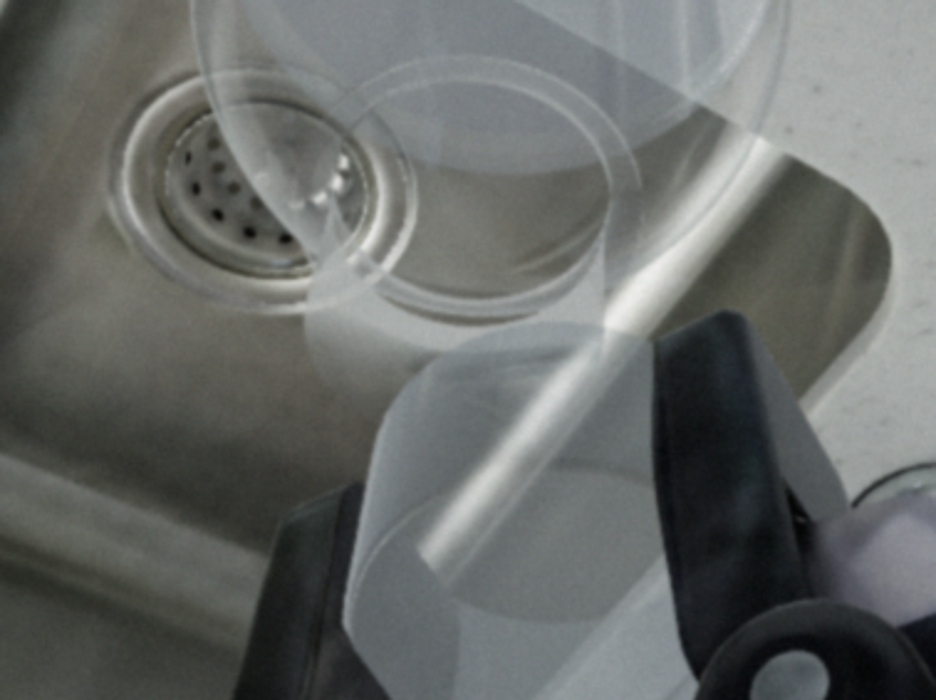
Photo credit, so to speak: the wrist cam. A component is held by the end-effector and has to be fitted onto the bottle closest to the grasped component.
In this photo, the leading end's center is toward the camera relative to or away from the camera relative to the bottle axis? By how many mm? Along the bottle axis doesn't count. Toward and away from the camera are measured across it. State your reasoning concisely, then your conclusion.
Leading end at (558, 480), bottle at (469, 218)
Gap along the axis ≈ 31.9 mm
Pushed straight on, it lands at (566, 251)
Its miss has a component of 25.0 px away from the camera
Scale that way ≈ 8.64 px/mm
Offset = 25.0 / 8.64 = 2.9 mm
=> Away, 2.9 mm
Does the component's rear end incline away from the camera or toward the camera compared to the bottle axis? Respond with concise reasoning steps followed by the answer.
If it were straight, the component would be seen about 43° from end-on
It's seen about 37° from end-on
Its rear end leans 43 - 37 = 6° toward the camera, so its leading end points away from the camera
=> Toward
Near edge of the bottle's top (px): (478, 65)
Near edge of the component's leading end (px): (574, 322)
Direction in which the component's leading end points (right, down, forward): [-0.04, -0.44, 0.90]
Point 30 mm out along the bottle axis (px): (442, 428)
